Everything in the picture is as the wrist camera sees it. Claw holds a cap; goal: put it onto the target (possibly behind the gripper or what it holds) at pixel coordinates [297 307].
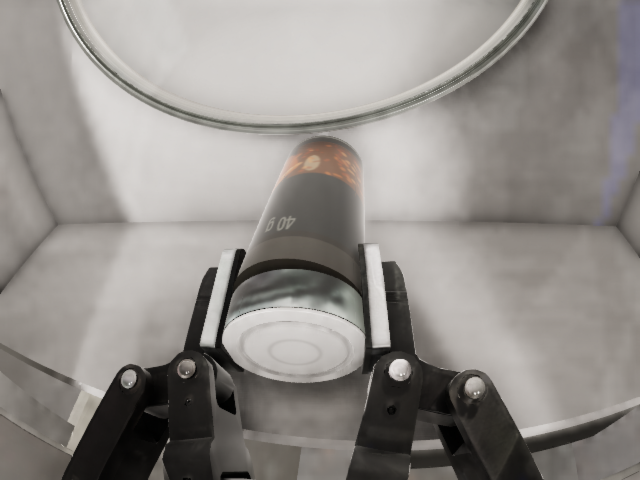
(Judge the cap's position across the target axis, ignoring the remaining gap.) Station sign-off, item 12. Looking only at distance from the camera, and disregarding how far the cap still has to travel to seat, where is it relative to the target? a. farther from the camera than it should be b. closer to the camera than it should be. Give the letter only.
a
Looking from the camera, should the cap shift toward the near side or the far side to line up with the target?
Near side
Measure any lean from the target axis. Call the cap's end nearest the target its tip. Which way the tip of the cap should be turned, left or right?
It should be turned to the right.
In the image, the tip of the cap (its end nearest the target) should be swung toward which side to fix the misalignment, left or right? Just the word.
right
